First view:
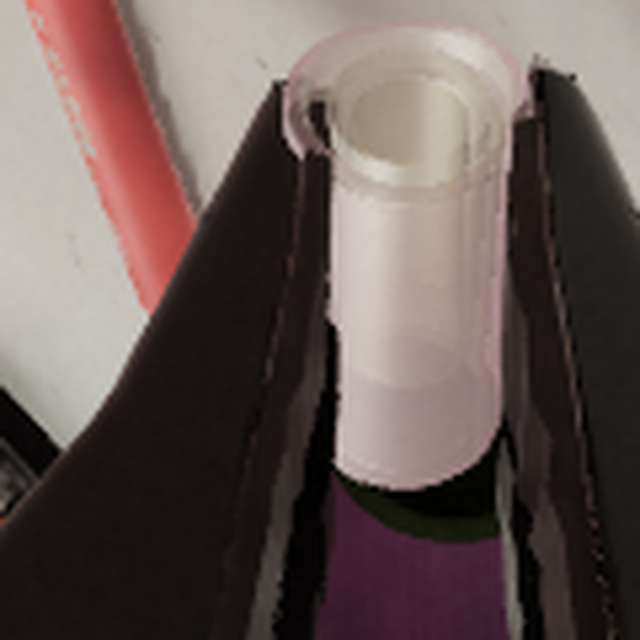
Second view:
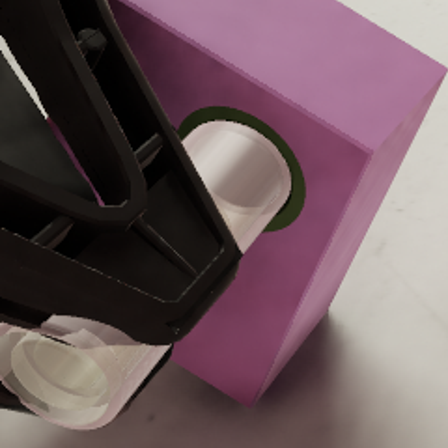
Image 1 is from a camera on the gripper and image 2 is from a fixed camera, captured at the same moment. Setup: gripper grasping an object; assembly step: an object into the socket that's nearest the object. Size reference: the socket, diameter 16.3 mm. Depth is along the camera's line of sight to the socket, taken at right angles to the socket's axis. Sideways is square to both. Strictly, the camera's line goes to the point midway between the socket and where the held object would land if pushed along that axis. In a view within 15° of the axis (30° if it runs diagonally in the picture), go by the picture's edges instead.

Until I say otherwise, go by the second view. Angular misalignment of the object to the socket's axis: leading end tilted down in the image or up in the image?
Up
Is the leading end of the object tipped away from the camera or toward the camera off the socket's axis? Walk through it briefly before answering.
If it were straight, the object would be seen about 49° from end-on
It's seen about 47° from end-on
Its rear end leans 49 - 47 = 2° toward the camera, so its leading end points away from the camera
=> Away
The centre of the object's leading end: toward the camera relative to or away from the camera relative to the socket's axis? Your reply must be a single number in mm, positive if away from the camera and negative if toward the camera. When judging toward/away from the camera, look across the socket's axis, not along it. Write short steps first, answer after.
The second view: leading end at (237, 168), socket at (239, 171)
The first view: leading end at (401, 404), socket at (453, 426)
Let g be the gap along the axis, d the offset away from the second view's camera, and s the offset downward in the second view
s ≈ -0.4 mm
In the second view it looks -0.1 mm out along the axis: 0.75 g + 0.66 d = -0.1
In the first view it looks -4.2 mm across the axis (right is positive): 1.0 d + 0.01 s = -4.2
Solving: g = 3.6 mm, d = -4.2 mm
=> -4.2
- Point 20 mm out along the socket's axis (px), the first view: (469, 308)
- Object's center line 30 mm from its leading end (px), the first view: (407, 168)
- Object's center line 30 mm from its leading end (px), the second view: (94, 331)
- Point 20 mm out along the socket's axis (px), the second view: (141, 260)
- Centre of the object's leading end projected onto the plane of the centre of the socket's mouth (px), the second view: (253, 154)
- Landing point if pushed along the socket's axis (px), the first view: (400, 423)
